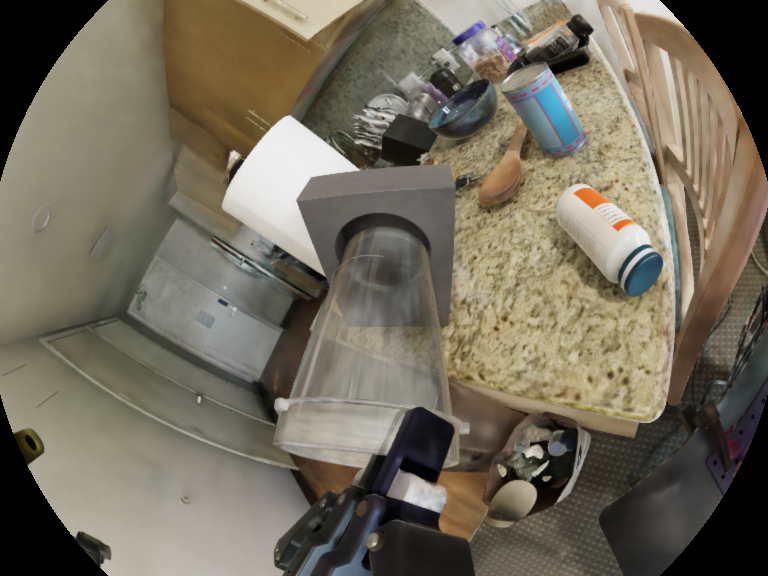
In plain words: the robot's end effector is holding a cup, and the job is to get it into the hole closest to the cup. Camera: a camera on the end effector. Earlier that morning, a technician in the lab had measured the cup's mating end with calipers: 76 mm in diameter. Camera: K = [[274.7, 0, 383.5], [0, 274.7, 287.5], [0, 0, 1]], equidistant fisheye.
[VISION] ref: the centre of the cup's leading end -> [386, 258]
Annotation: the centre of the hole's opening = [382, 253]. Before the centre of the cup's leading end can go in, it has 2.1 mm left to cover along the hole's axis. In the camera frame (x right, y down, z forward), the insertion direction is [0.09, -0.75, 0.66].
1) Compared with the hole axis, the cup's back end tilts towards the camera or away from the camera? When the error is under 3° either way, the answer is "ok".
ok

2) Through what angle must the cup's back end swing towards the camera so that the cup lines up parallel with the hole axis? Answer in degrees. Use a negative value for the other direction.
0

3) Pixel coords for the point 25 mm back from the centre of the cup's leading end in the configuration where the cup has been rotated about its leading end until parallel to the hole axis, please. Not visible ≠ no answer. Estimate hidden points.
[383, 280]

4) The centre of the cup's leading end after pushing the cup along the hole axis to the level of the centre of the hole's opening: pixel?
[386, 257]

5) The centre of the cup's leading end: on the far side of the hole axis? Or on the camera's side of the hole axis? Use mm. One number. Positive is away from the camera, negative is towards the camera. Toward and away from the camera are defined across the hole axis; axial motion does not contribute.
4

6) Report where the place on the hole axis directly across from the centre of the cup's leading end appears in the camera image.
[382, 255]

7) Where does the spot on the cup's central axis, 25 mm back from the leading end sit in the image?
[383, 280]

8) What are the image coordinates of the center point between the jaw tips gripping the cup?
[422, 420]

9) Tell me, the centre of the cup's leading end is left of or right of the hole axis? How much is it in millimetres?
4 mm right

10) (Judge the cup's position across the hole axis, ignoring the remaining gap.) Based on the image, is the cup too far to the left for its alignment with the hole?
No

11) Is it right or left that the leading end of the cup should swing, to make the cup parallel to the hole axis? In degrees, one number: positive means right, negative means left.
1

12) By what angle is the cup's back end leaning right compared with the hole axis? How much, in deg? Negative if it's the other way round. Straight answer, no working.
1

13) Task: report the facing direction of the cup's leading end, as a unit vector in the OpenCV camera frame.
[0.07, -0.75, 0.66]
